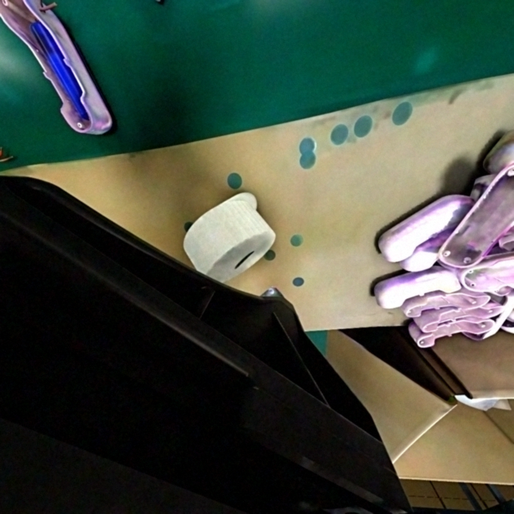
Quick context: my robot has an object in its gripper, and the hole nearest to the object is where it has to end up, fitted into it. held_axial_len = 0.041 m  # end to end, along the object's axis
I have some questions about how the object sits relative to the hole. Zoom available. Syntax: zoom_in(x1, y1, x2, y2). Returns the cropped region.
zoom_in(180, 220, 280, 320)
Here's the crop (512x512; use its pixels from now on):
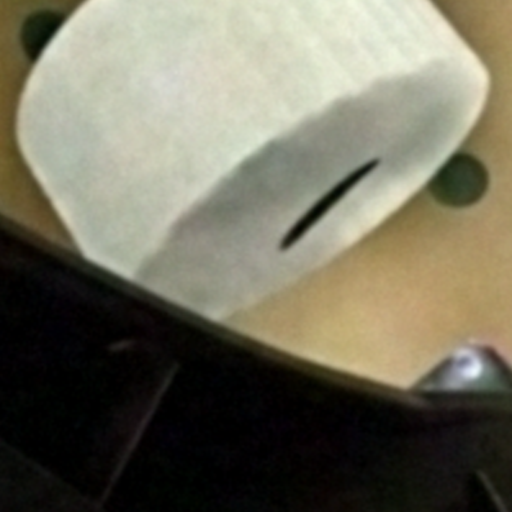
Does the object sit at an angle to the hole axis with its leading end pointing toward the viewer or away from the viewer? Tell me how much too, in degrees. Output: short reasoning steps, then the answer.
If it were straight, the object would be seen about 87° from end-on
It's seen about 88° from end-on
Its back end leans 88 - 87 = 1° away from the viewer, so its leading end points toward the viewer
=> Toward, 1 degree
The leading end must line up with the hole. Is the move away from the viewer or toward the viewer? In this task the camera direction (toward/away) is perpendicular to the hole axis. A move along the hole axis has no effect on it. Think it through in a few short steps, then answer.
Leading end at (434, 367), hole at (321, 207)
Gap along the axis ≈ 32.9 mm
Pushed straight in, it lands at (315, 204)
Its miss has a component of 6.3 px toward the viewer
Scale that way ≈ 1.71 px/mm
Offset = 6.3 / 1.71 = 3.7 mm
=> Away
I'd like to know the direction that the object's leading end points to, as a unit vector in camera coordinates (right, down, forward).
[-0.59, -0.77, 0.23]
